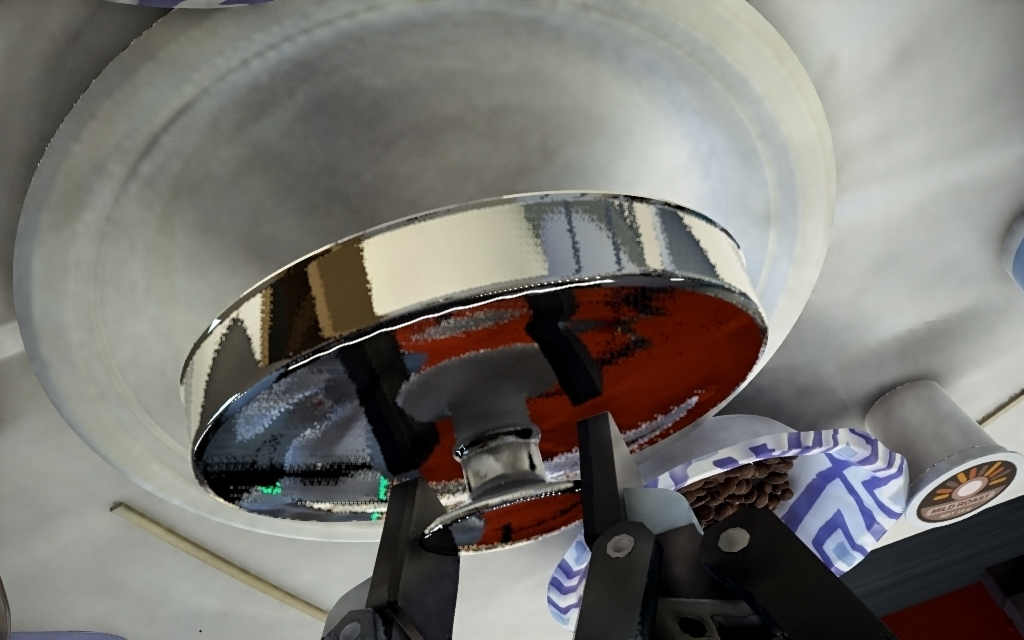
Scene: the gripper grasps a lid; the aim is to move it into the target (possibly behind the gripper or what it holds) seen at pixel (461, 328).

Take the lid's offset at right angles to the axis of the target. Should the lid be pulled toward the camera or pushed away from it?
pushed

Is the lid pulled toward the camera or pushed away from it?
pulled

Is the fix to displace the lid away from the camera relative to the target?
Yes

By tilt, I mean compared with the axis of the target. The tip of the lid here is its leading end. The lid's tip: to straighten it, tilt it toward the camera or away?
Away, by 18°.
